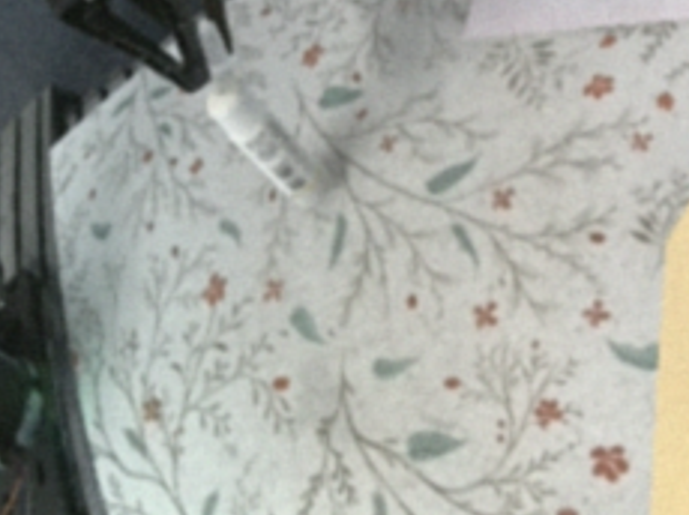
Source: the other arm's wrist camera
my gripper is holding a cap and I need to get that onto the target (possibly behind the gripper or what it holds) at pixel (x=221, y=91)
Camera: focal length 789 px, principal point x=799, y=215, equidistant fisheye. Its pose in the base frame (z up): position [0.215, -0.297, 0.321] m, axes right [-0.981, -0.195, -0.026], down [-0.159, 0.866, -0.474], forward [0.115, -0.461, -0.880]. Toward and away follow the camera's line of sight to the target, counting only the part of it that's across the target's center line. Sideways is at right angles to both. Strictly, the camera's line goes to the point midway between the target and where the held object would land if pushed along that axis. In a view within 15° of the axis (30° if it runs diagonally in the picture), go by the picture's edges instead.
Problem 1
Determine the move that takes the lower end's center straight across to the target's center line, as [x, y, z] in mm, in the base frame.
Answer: [-0.4, 0.2, 0.0]

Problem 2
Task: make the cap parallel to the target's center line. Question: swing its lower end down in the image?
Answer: No

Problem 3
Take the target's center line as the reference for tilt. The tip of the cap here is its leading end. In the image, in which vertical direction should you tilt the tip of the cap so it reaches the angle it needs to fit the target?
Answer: Up

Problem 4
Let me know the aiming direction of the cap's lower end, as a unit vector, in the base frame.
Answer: [-0.19, 0.36, -0.91]

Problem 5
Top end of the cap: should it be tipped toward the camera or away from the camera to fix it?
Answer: toward

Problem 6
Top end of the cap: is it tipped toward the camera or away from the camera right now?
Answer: away

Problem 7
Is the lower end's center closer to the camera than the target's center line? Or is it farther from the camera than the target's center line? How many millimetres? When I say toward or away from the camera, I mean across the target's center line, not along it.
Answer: Hard to tell from this view: somewhere between 9 mm closer and 3 mm farther. A closer look or another angle would help.

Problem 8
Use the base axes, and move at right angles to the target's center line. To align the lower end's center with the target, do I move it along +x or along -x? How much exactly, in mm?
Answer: Can't tell exactly from this view: somewhere between 5 mm -x and 6 mm +x. I'd look again from closer, or from another side.
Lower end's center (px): x=212, y=81
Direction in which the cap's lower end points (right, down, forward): [0.14, 0.77, 0.62]
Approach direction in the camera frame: [0.03, 0.47, 0.88]
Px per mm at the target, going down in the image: 2.1
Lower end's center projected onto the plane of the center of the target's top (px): x=221, y=91
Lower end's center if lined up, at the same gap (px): x=213, y=81
